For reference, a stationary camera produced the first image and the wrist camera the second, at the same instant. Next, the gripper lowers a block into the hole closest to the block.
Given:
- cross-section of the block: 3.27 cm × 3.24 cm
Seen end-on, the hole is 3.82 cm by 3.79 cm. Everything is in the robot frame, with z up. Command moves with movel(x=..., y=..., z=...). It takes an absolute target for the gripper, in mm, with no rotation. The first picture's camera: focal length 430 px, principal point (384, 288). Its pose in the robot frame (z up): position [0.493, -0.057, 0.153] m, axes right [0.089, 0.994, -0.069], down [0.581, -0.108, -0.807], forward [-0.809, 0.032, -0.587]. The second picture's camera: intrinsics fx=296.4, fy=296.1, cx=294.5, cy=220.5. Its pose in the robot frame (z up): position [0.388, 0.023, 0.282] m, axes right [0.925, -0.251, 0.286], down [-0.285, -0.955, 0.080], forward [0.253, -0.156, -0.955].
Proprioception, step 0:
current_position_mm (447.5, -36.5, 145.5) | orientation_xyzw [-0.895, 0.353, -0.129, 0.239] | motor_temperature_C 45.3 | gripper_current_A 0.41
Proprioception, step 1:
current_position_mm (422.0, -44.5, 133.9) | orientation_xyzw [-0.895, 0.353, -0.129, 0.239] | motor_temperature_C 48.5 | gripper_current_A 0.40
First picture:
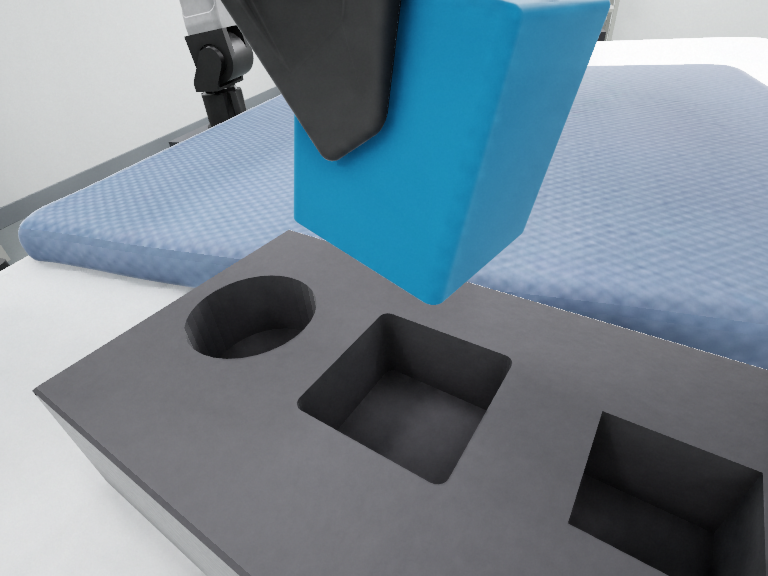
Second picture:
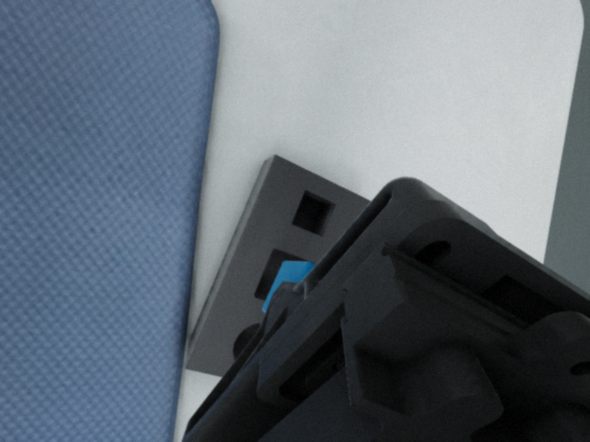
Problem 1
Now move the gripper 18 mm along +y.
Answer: movel(x=422.0, y=-26.5, z=133.9)
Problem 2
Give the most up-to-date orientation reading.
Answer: [-0.895, 0.353, -0.129, 0.239]
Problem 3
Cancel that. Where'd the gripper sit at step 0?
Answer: (447.5, -36.5, 145.5)
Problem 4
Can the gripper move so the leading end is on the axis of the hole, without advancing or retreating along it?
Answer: movel(x=426.0, y=-47.5, z=133.9)
